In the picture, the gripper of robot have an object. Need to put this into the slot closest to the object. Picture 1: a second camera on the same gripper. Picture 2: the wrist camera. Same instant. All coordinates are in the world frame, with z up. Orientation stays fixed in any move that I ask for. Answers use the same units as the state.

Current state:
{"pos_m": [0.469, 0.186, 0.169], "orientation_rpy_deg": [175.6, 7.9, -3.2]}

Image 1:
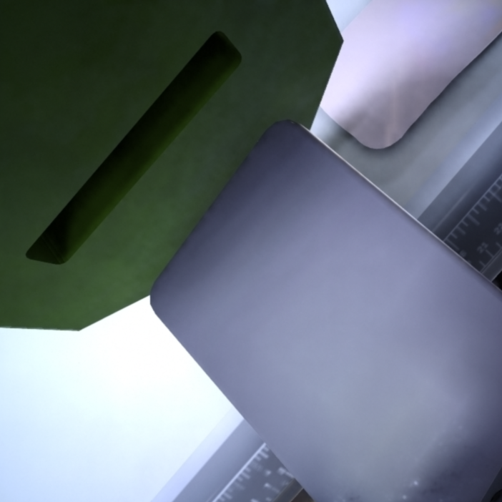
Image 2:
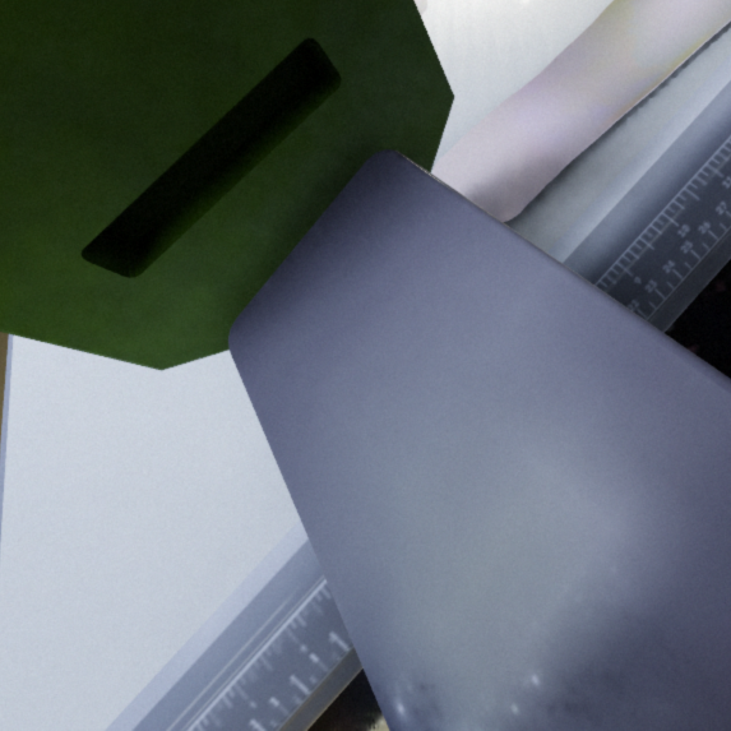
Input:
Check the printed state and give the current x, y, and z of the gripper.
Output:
[0.469, 0.186, 0.169]
